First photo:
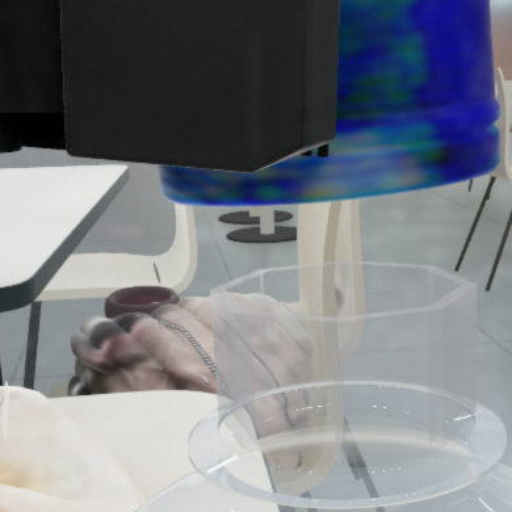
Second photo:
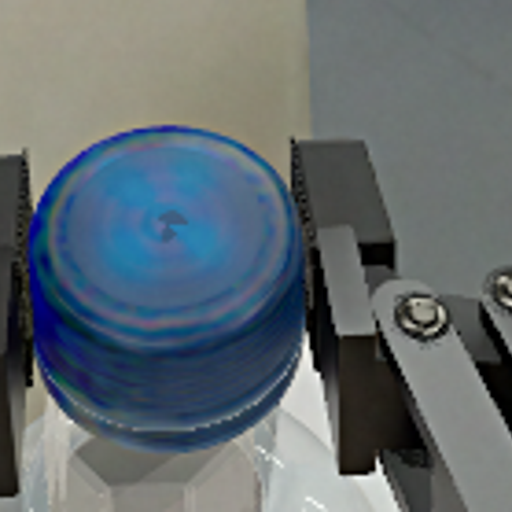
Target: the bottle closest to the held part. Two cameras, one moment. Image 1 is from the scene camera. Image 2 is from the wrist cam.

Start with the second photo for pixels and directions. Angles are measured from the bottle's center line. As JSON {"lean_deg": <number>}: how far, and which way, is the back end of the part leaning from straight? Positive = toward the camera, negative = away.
{"lean_deg": 3}
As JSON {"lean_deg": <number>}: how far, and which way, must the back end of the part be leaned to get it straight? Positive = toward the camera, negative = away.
{"lean_deg": -3}
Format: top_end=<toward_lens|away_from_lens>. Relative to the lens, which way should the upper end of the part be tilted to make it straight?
top_end=away_from_lens
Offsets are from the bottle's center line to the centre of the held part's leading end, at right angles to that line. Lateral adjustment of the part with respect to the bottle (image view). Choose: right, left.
Left
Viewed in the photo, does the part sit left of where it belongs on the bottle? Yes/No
No
